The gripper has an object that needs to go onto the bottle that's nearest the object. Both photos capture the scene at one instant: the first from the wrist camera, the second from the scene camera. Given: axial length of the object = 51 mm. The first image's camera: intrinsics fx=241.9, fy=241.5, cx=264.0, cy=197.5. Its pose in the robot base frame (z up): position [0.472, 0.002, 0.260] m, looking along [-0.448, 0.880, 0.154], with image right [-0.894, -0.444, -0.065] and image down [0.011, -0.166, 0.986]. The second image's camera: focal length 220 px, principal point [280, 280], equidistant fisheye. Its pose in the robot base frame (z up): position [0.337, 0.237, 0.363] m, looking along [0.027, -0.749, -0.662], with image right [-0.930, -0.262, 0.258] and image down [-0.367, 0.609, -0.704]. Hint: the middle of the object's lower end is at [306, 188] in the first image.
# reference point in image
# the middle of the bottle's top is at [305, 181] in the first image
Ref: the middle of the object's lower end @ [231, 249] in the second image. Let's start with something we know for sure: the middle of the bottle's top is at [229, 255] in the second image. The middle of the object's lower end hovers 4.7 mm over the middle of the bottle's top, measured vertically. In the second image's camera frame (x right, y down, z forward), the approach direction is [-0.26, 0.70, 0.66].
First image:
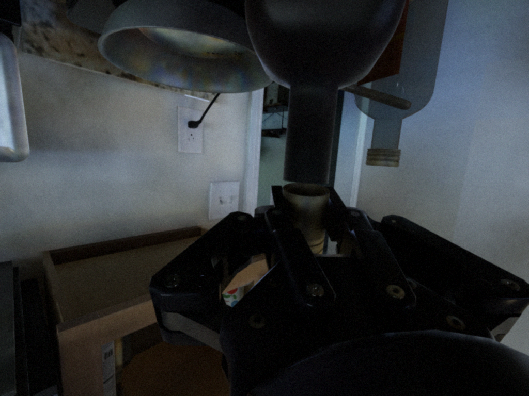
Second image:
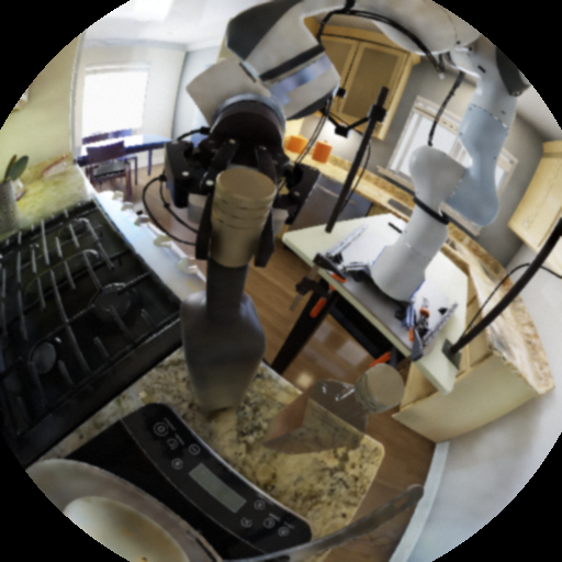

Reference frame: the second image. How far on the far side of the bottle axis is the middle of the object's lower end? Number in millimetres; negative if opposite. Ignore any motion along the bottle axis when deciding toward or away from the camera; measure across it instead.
0.6

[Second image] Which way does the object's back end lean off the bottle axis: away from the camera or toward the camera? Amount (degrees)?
toward, 10°

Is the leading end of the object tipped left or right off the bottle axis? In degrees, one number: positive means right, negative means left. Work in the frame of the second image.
-2
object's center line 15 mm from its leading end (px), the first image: [303, 210]
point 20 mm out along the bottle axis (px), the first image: [302, 211]
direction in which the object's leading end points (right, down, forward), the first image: [0.04, -0.94, -0.33]
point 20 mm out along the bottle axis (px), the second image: [232, 229]
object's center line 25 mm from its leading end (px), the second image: [237, 220]
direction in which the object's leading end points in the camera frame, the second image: [-0.31, 0.56, 0.77]
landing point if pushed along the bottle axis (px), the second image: [230, 254]
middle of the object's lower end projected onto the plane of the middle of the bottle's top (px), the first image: [306, 181]
